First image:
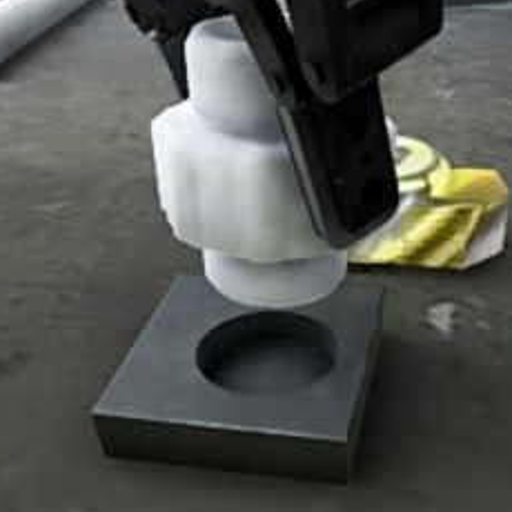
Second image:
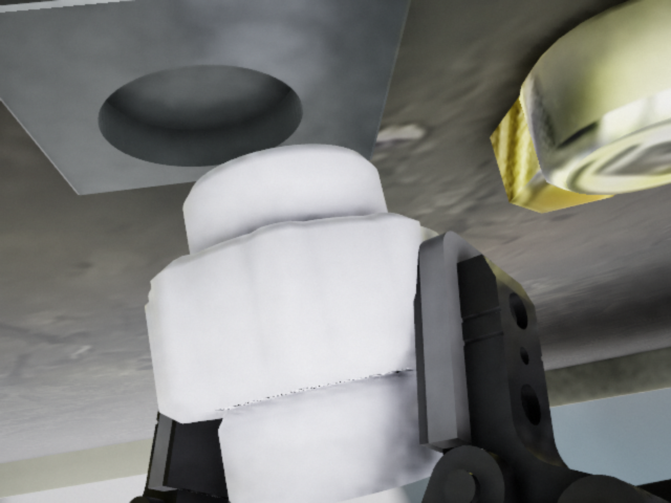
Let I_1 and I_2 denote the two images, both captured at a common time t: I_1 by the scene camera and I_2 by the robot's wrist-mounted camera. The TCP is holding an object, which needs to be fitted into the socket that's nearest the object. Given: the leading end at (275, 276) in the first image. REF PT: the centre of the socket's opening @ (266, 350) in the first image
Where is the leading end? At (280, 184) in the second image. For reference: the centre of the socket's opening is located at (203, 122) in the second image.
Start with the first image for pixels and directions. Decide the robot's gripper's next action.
Tilt the object's tail end 3° to the left and 2° nearer to the camera, pivoting on its leading end. Shift the object 0.45 cm to the left and 1.43 cm nearer to the camera. Then push it straight in.
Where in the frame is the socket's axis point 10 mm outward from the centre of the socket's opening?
(264, 322)
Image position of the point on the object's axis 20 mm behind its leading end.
(274, 211)
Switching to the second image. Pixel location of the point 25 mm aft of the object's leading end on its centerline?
(302, 293)
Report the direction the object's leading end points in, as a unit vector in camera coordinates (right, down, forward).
[-0.21, -0.95, 0.25]
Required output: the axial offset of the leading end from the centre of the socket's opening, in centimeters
1.70
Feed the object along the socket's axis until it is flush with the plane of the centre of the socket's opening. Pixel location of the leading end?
(270, 116)
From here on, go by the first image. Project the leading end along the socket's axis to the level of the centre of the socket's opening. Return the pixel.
(279, 323)
